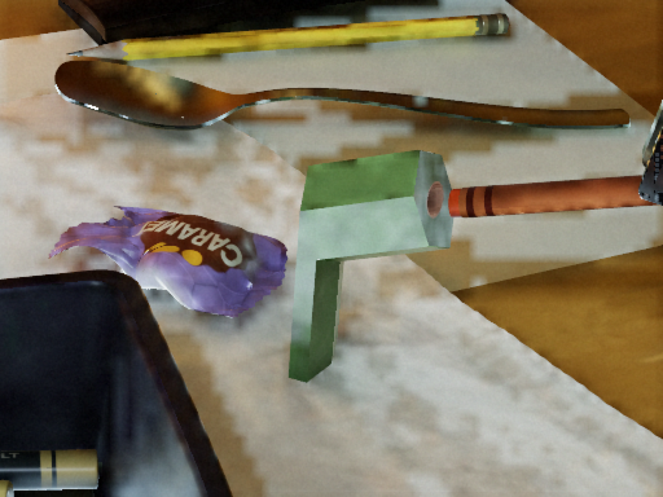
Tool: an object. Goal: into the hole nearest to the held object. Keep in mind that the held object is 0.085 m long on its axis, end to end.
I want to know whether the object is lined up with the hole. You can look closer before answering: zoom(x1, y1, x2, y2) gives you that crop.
zoom(380, 70, 620, 310)
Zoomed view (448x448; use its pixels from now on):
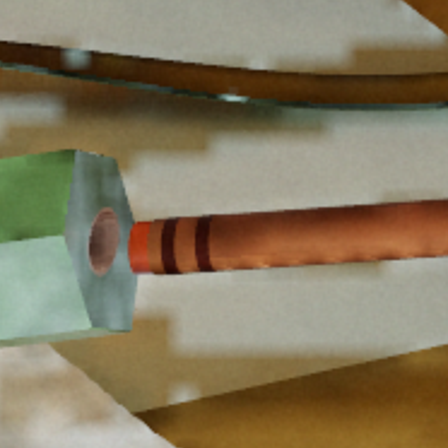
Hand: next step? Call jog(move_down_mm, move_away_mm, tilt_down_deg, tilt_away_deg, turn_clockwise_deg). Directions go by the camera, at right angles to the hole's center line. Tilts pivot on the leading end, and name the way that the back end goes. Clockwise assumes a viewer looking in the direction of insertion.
jog(-1.6, -0.3, -3, -12, 0)
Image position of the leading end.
[133, 248]
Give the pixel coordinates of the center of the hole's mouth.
[103, 241]
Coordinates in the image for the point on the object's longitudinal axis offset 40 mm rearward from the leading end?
[408, 229]
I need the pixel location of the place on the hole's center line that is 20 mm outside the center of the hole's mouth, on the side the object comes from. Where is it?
[231, 224]
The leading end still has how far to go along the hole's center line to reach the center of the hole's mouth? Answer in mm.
4.3 mm
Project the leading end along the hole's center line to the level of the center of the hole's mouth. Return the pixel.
[106, 252]
